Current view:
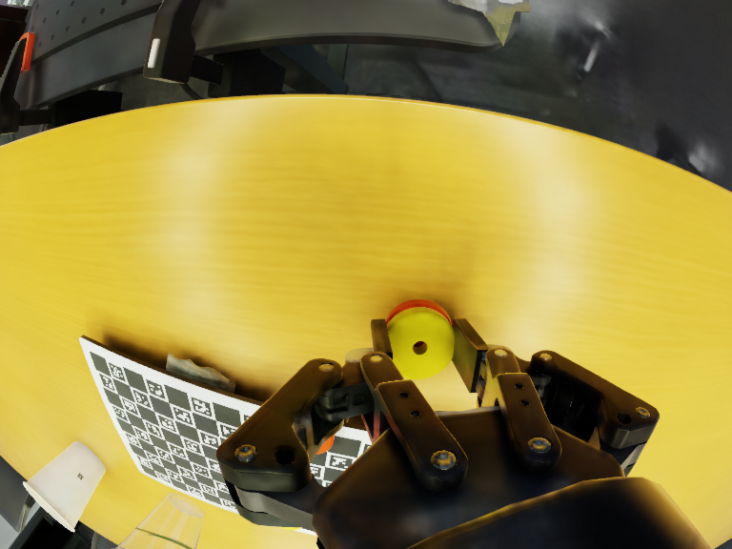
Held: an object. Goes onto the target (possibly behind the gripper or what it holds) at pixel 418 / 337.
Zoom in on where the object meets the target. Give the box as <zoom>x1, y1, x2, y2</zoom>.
<zoom>340, 230, 480, 370</zoom>
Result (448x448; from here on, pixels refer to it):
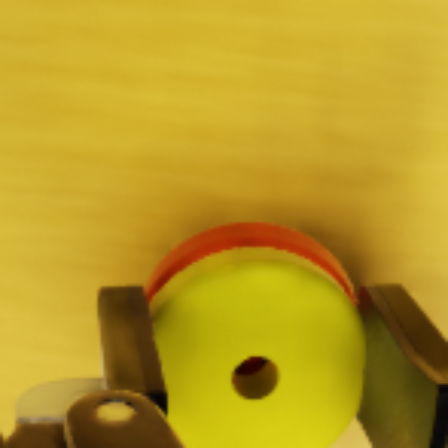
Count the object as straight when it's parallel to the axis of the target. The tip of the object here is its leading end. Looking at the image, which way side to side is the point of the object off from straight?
Left
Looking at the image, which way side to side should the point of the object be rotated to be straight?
Right
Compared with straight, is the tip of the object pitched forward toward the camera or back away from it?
The tip is pitched back away from the camera.
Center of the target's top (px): (248, 345)
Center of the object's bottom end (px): (246, 354)
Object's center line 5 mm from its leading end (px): (251, 367)
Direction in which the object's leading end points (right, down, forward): [-0.02, -0.22, 0.98]
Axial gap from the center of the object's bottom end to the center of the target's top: 3.3 mm
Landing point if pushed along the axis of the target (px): (245, 344)
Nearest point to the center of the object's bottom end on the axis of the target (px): (249, 355)
